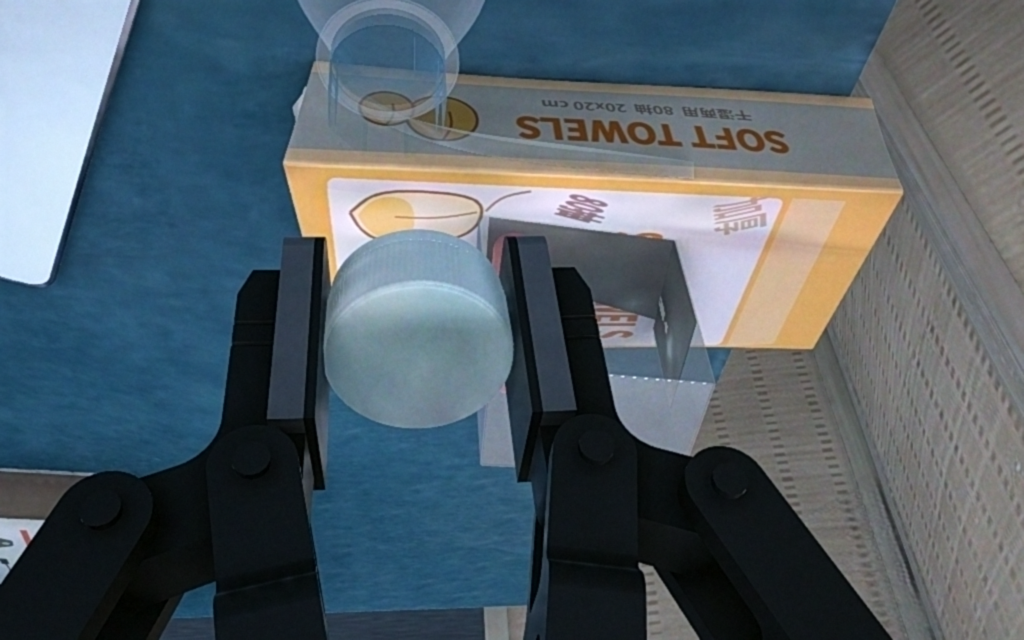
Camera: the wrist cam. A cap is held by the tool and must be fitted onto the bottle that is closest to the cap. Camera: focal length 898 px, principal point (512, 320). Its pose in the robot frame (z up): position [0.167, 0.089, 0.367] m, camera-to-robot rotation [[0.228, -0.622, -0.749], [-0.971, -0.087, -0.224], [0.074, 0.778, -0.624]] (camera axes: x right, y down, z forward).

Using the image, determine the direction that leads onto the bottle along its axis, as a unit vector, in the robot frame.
[0.00, 0.00, -1.00]
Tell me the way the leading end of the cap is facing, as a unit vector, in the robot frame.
[-0.25, -0.02, -0.97]
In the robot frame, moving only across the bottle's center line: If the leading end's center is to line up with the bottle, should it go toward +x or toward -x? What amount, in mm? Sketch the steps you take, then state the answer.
Move to the right ≈ -5.9 mm, along [0.13, -0.99, 0.00]
Move further from the camera ≈ -2.9 mm, along [-0.99, -0.13, 0.00]
x: -5.9 × 0.13 + -2.9 × -0.99 = 2.1 mm
Answer: 2.1 mm +x
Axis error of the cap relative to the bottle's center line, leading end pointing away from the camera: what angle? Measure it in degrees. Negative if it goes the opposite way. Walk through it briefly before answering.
Leading end at (417, 302)
10 mm back along its center line: (418, 337)
If it were straight, that would be at (417, 347)
The difference has a component of 8.9 px nearer to the camera
At about 3.6 px/mm, that's 8.9 / 3.6 = 2.5 mm
Its back end leans asin(2.5 / 10) = 14° that way, so its leading end points further from the camera
Answer: 14
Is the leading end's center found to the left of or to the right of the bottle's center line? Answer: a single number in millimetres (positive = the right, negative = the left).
5.9
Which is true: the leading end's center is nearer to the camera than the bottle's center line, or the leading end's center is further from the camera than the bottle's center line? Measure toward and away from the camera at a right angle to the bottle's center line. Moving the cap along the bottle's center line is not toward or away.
further
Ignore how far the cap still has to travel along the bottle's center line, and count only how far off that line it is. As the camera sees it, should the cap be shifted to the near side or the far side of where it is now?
the near side
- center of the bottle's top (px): (387, 113)
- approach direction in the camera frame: [-0.07, -0.78, 0.62]
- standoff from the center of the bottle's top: 48.9 mm
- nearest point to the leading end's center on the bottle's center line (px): (383, 291)
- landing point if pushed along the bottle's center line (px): (415, 125)
